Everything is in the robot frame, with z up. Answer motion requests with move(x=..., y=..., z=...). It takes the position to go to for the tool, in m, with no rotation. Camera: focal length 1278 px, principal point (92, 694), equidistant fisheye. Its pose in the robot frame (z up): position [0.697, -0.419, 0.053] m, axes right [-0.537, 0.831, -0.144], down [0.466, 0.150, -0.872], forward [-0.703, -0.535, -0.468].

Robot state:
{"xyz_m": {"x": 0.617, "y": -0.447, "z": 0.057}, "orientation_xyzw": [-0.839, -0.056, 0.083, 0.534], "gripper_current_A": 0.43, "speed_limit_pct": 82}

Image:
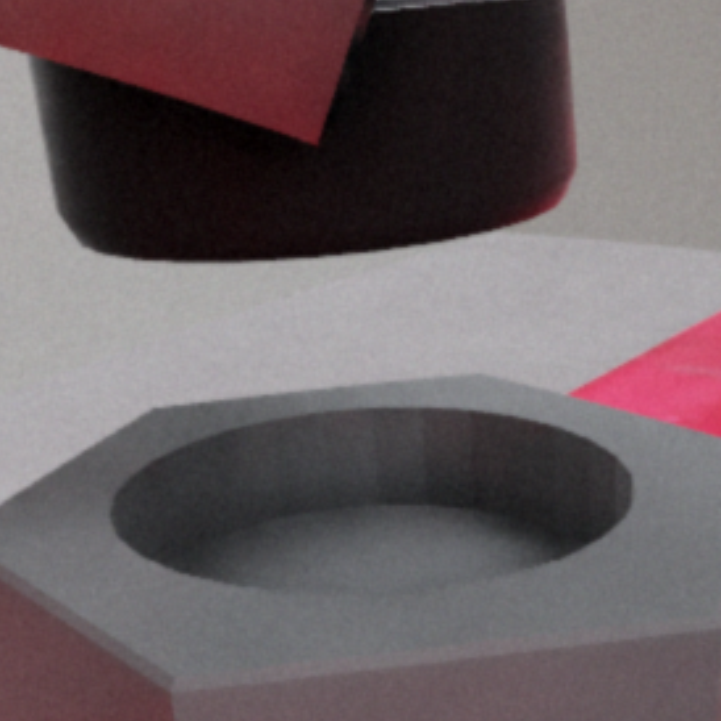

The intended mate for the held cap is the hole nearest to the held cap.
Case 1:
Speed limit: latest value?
82%
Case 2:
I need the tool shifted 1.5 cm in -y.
move(x=0.617, y=-0.462, z=0.057)
